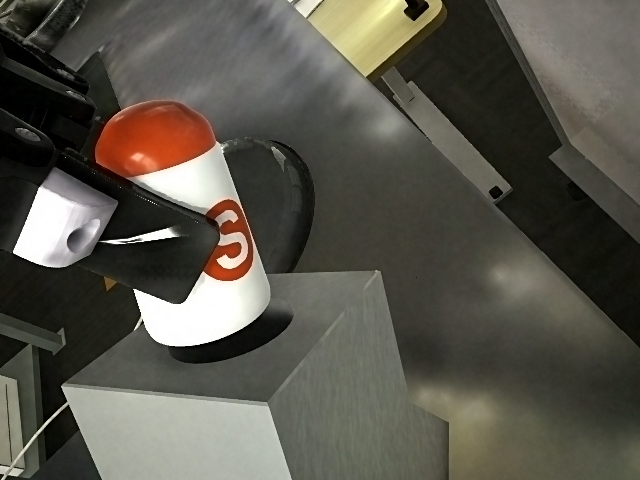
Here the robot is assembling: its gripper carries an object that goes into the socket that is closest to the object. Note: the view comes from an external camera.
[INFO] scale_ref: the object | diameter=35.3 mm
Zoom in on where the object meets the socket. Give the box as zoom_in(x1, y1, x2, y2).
zoom_in(50, 60, 440, 450)
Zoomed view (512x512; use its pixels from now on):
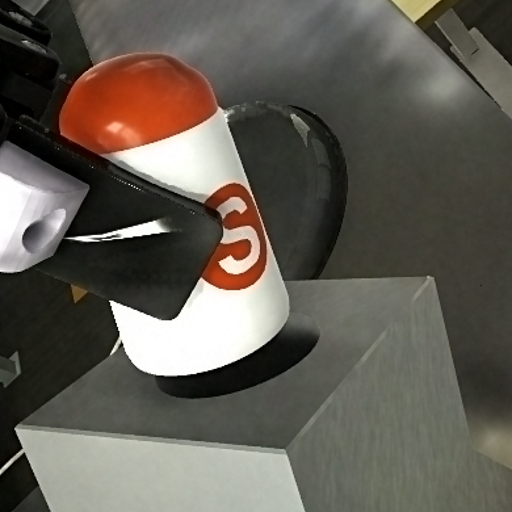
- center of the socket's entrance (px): (238, 351)
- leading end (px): (210, 328)
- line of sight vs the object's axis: 63°
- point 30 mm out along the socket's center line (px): (195, 220)
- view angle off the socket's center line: 66°
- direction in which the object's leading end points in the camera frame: [0.21, 0.89, 0.40]
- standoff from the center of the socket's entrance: 0.59 cm
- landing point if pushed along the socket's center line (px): (218, 353)
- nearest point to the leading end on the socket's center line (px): (230, 326)
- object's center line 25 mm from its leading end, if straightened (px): (174, 219)

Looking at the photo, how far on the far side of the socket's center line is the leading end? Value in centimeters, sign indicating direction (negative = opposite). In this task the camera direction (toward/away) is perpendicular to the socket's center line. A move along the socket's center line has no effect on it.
0.26

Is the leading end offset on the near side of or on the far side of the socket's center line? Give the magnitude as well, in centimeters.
far side, 0.26 cm

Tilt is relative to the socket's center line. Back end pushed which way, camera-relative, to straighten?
Away from the camera.

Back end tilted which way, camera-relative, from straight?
Toward the camera.
